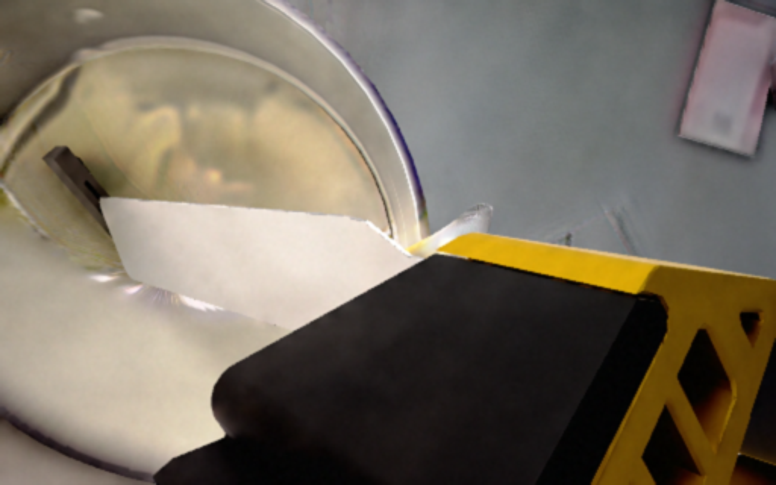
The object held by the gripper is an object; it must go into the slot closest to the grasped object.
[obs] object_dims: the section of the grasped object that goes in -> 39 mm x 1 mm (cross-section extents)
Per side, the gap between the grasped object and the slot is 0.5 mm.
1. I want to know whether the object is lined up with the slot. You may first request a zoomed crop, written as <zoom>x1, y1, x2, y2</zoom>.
<zoom>30, 70, 340, 380</zoom>
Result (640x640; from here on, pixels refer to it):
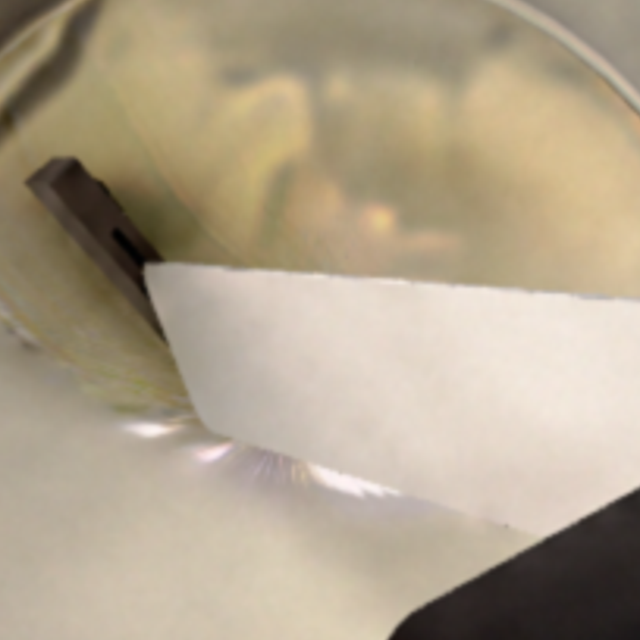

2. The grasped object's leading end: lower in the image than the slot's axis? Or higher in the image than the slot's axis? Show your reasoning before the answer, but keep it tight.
Leading end at (171, 345), slot at (174, 300)
Gap along the axis ≈ 4.2 mm
Pushed straight in, it lands at (164, 344)
Its miss has a component of 44.5 px toward the bottom of the picture
Scale that way ≈ 4.61 px/mm
Offset = 44.5 / 4.61 = 9.7 mm
So: lower

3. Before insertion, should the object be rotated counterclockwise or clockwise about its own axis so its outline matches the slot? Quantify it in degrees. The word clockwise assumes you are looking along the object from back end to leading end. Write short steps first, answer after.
Across its leading end, its midline runs from (143, 274) to (198, 414)
Matched to the slot, that would run from (120, 288) to (221, 400)
So it's rolled about 20° clockwise
So: 20° counterclockwise

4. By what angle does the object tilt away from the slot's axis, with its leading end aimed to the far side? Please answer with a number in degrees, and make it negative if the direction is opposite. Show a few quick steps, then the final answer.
If it were straight, the object would be seen about 20° from end-on
It's seen about 17° from end-on
Its back end leans 20 - 17 = 3° to the near side, so its leading end points to the far side
So: 3
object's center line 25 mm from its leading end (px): (207, 353)
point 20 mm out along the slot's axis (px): (209, 305)
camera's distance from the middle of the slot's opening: 41.5 cm
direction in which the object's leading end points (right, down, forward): [-0.55, -0.07, 0.83]
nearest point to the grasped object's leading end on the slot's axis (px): (181, 301)
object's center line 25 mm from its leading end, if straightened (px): (215, 353)
